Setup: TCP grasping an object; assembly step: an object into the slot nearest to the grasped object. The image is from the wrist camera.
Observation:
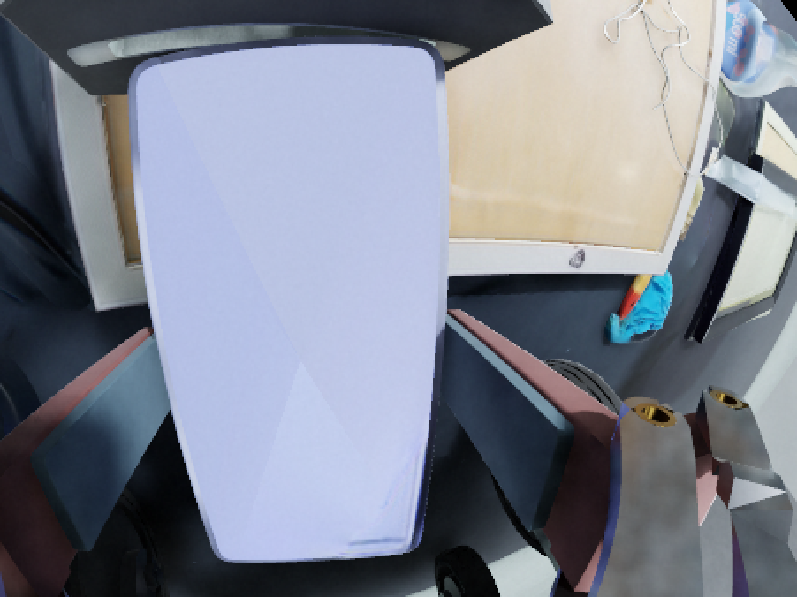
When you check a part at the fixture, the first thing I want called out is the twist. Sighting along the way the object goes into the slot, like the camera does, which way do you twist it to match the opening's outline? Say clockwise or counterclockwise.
clockwise

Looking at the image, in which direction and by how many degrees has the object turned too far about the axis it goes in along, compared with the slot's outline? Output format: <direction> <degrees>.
counterclockwise 12

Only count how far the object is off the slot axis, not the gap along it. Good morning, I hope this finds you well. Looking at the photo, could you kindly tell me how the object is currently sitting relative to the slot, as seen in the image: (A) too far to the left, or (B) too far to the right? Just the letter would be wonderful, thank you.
B

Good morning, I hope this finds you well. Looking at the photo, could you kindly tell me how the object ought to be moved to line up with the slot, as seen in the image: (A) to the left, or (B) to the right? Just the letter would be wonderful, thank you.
A

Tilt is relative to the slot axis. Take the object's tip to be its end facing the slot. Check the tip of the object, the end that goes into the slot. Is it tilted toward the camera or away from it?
Toward the camera

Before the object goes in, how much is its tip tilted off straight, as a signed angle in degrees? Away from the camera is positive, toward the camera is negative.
-2°

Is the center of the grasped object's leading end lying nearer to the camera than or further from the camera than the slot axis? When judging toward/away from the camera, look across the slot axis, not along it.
further

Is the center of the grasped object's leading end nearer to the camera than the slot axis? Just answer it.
no

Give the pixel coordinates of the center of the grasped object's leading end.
x=283, y=42

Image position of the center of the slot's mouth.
x=279, y=34

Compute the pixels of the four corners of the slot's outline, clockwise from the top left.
x=106, y=42, x=439, y=42, x=421, y=54, x=116, y=57

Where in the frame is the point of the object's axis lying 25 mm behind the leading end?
x=287, y=142

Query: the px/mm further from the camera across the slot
1.8

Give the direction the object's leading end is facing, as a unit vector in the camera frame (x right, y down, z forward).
[-0.04, -0.91, -0.40]

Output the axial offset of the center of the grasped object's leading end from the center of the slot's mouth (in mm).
0

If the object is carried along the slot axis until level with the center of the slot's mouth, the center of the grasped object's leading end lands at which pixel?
x=282, y=41

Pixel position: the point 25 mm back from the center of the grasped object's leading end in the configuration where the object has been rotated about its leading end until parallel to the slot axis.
x=287, y=141

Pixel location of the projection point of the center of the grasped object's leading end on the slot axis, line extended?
x=279, y=35
